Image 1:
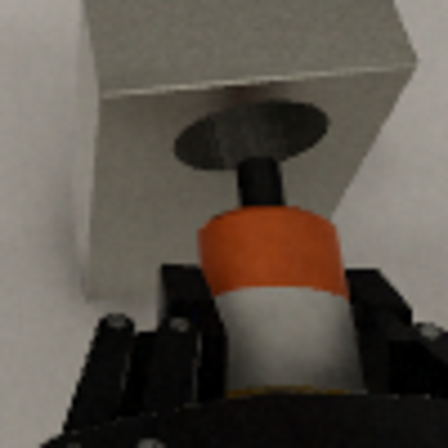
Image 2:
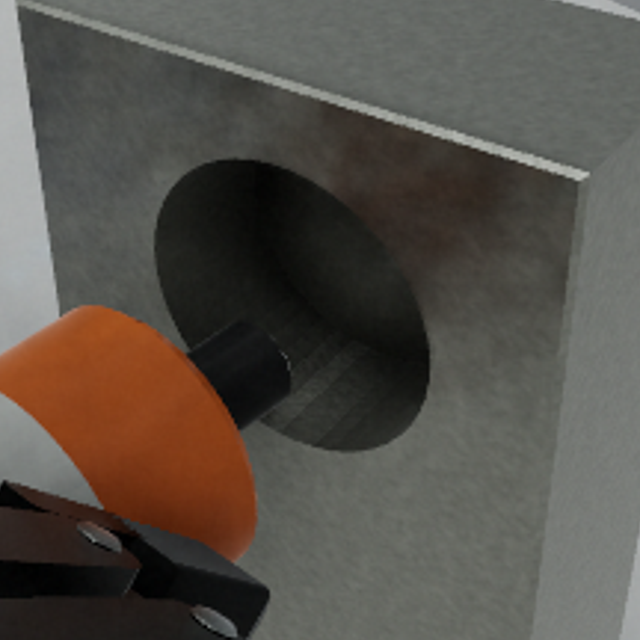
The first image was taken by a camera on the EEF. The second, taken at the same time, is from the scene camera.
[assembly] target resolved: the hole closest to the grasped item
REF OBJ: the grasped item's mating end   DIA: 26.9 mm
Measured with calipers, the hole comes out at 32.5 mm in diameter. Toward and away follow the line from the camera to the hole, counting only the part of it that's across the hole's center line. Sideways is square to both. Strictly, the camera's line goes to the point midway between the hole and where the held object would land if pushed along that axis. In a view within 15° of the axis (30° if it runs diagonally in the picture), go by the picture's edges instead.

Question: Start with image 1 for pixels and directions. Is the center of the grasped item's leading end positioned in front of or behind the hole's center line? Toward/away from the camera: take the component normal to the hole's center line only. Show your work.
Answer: Image 1: leading end at [257, 164], hole at [250, 138]
Image 2: leading end at [261, 359], hole at [283, 311]
Let g be the gap along the axis, d the offset away from image 1's camera, and s the offset to the right in image 1
s ≈ 0.0 mm
In image 1 it looks 5.3 mm out along the axis: 0.92 g + 0.4 d = 5.3
In image 2 it looks 2.2 mm across the axis (down is positive): 0.8 d + 0.59 s = 2.2
Solving: g = 4.6 mm, d = 2.8 mm
So: behind

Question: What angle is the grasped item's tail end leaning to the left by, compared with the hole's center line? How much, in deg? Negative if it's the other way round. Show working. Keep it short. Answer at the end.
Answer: Leading end at [257, 164]
30 mm back along its center line: [276, 319]
If it were straight, that would be at [299, 317]
The difference has a component of 22.0 px to the left
At about 5.45 px/mm, that's 22.0 / 5.45 = 4.0 mm
Its tail end leans asin(4.0 / 30) = 8° that way, so its leading end points to the right
So: 8
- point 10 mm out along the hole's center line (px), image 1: [263, 184]
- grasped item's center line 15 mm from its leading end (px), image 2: [145, 439]
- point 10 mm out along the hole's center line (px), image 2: [220, 364]
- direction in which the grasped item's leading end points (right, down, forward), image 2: [0.74, -0.47, 0.49]
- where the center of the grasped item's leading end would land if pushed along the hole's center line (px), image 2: [289, 335]
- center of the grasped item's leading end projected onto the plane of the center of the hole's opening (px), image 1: [251, 143]
